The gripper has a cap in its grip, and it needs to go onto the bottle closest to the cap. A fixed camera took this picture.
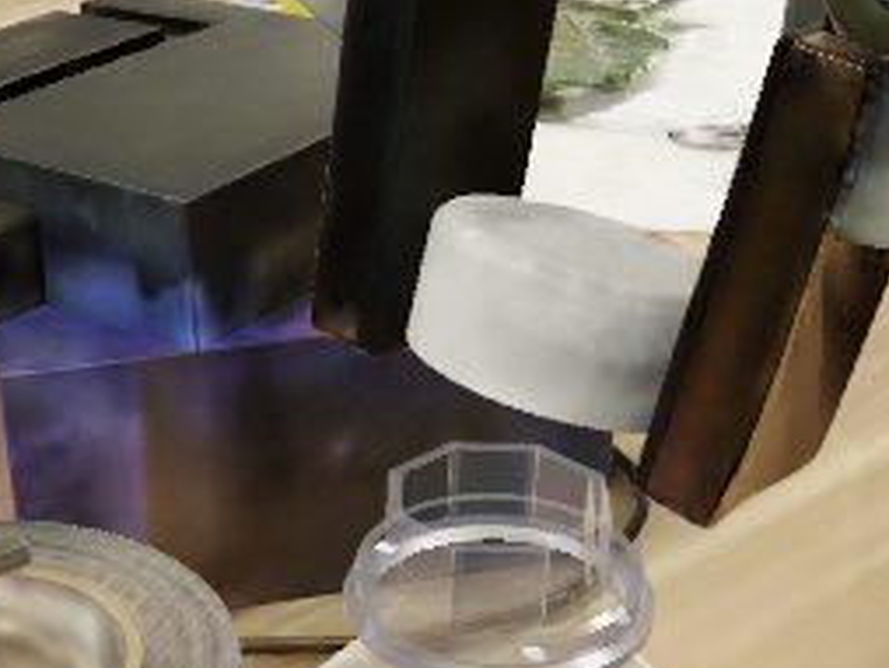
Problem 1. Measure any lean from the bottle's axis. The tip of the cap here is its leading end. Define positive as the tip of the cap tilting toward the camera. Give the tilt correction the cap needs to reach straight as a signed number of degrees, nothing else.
-9
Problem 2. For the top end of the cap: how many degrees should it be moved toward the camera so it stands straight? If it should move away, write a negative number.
+9°
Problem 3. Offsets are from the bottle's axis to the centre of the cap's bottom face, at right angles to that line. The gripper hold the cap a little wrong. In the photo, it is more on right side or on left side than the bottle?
Right side
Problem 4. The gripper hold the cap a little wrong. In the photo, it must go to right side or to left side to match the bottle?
Left side
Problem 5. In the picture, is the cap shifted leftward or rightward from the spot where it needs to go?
It's shifted rightward.
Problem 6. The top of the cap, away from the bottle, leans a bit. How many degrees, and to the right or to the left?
13° to the right
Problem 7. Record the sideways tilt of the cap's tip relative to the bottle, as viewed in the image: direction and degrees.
Left, 13°
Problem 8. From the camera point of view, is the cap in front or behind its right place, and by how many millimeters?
In front, 3 mm
